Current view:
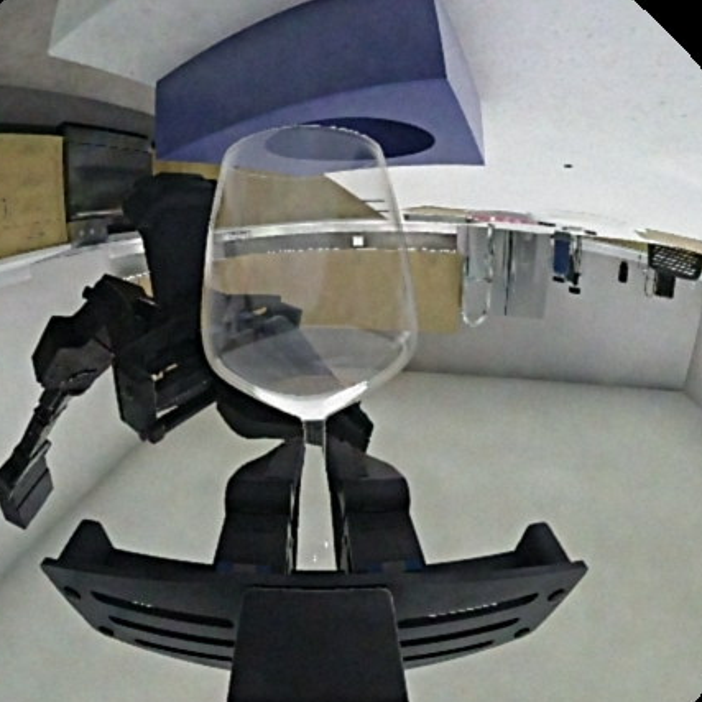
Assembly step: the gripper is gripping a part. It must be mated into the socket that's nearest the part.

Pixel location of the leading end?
(302, 155)

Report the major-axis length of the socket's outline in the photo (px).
170

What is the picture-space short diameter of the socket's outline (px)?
43

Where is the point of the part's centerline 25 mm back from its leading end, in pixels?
(305, 213)

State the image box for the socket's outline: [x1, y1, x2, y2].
[265, 117, 435, 160]

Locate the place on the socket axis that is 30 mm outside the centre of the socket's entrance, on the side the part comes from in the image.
(352, 205)

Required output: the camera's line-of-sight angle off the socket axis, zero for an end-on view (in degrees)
75

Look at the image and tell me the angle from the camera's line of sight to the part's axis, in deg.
70

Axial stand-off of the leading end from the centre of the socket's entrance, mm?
9.2 mm

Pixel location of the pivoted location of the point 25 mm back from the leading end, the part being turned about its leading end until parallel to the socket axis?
(305, 213)

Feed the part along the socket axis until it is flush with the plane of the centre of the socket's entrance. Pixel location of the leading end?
(301, 135)

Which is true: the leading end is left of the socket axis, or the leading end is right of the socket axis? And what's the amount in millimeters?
20.3 mm left

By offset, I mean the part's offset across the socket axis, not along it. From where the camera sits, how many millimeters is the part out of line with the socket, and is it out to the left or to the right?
20.3 mm, to the left

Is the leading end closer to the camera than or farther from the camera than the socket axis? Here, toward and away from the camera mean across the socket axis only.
closer

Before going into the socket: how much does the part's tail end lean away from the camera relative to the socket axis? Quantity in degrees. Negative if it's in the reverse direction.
-6

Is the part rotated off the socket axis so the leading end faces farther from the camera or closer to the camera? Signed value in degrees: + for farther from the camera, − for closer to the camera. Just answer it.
6
